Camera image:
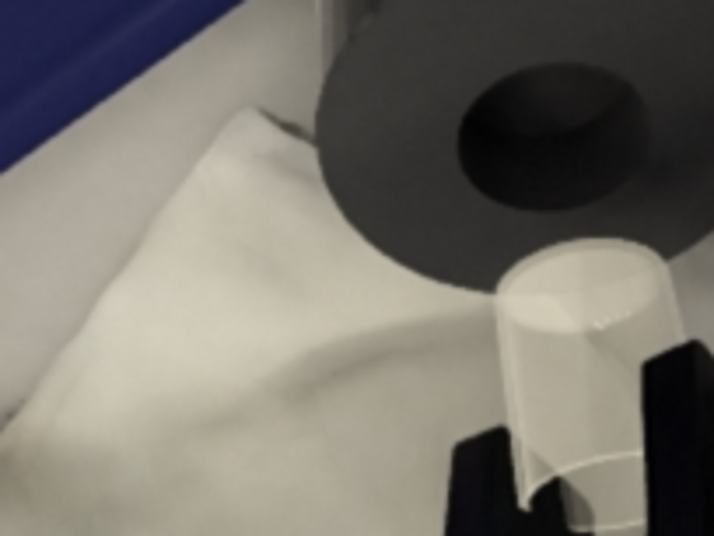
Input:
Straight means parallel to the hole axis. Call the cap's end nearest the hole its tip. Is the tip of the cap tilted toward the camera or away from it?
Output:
toward
